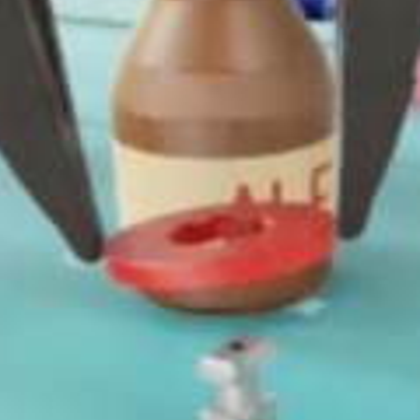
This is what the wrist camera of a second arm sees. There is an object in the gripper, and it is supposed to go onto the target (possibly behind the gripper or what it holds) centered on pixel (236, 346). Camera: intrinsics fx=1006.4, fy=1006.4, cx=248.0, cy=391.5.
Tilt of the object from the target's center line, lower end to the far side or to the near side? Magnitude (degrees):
Near side, 7°
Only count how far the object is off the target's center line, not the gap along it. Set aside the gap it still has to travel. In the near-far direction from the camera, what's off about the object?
It's too far from the camera.
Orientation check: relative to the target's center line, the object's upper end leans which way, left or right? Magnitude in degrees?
Left, 5°
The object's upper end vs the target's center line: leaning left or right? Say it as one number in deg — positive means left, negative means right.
+5
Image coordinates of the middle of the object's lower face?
(221, 254)
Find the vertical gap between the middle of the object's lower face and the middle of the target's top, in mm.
18.3 mm
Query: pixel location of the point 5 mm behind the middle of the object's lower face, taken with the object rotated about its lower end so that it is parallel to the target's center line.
(220, 229)
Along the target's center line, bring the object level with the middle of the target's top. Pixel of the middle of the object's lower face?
(224, 341)
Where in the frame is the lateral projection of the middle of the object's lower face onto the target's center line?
(233, 259)
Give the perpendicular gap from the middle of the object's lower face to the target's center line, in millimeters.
3.2 mm
